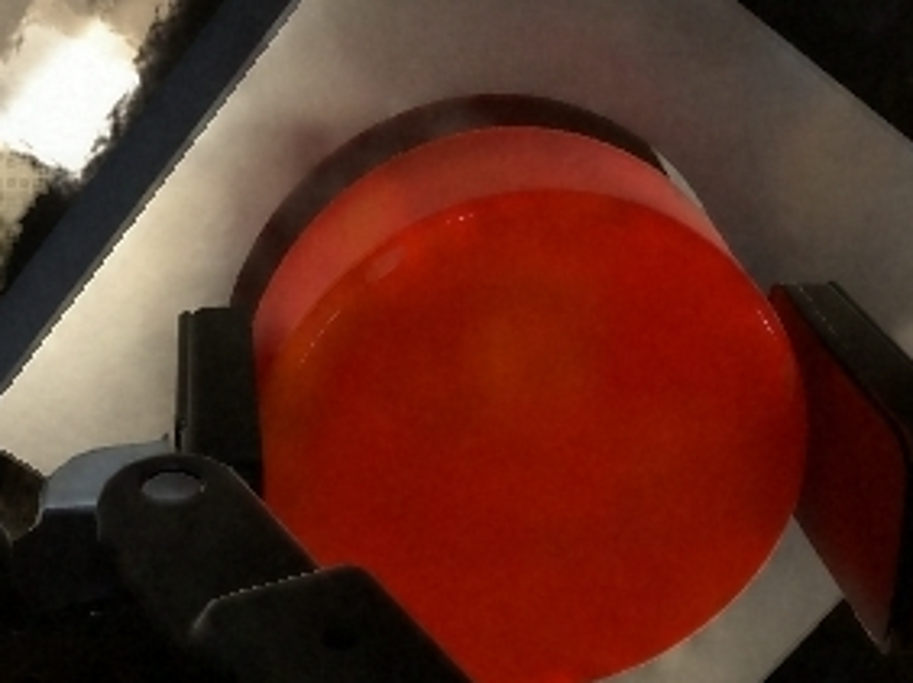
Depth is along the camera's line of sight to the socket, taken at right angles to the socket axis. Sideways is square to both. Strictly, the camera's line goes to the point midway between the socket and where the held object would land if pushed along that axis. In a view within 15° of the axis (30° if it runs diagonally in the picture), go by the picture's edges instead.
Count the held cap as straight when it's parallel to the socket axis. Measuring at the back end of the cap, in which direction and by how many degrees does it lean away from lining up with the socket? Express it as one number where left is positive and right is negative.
+2°
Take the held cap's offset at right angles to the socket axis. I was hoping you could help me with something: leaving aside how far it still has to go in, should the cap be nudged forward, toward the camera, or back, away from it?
forward
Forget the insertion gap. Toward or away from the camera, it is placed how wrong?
Too far away from the camera
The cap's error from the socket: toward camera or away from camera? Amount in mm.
Away from camera, 3 mm.
